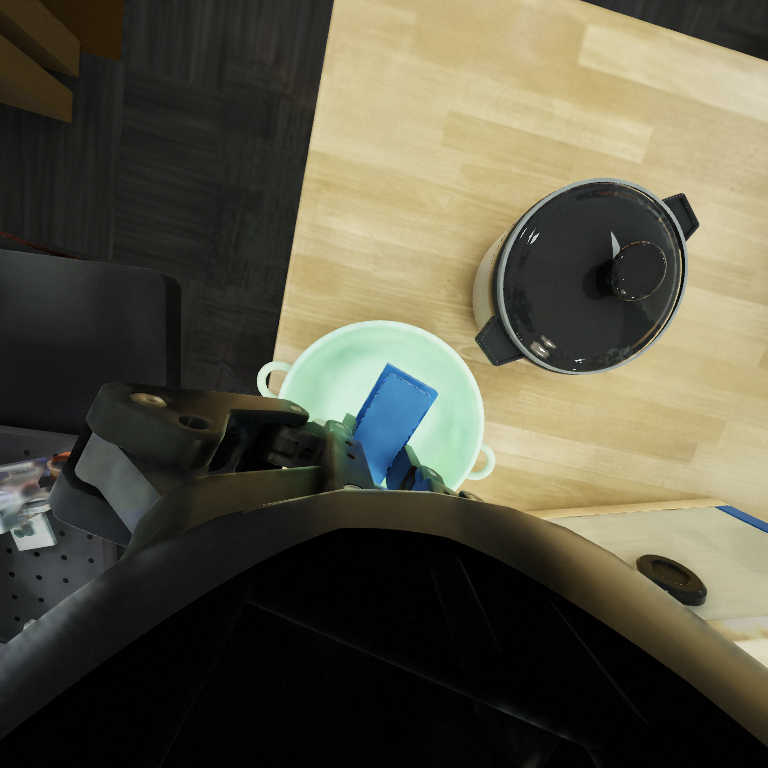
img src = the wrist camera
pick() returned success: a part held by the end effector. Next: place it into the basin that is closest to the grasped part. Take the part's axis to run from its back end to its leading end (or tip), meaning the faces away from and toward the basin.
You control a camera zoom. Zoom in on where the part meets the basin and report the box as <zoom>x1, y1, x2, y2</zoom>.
<zoom>80, 230, 510, 660</zoom>
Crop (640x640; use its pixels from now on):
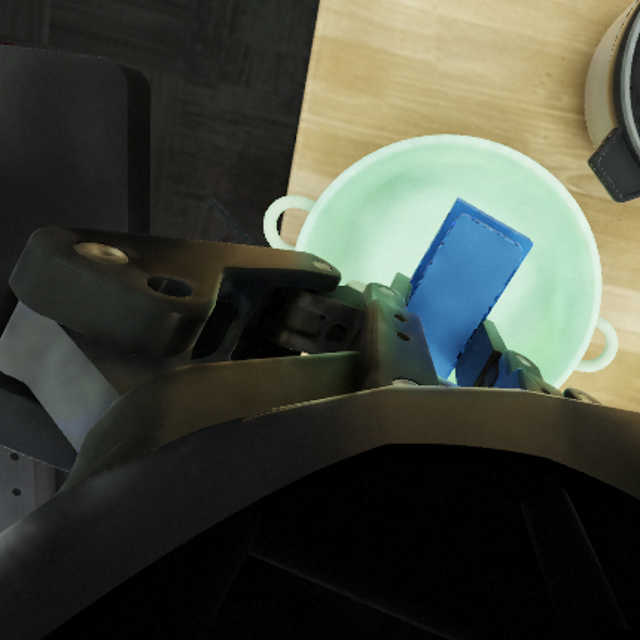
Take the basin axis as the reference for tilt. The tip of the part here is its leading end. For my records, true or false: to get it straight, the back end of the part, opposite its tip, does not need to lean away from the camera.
True
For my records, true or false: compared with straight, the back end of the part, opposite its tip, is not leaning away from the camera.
False
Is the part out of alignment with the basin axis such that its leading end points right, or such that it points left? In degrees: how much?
1.8° right
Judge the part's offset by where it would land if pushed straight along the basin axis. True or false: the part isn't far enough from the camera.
True
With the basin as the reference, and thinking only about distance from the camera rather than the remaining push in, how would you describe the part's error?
Closer to the camera than the target
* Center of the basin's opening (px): (446, 294)
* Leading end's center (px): (432, 318)
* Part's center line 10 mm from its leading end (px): (430, 330)
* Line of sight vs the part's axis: 25.8°
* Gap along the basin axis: 35.9 mm
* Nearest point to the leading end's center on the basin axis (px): (446, 323)
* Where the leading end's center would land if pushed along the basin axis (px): (435, 290)
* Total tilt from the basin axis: 3.7°
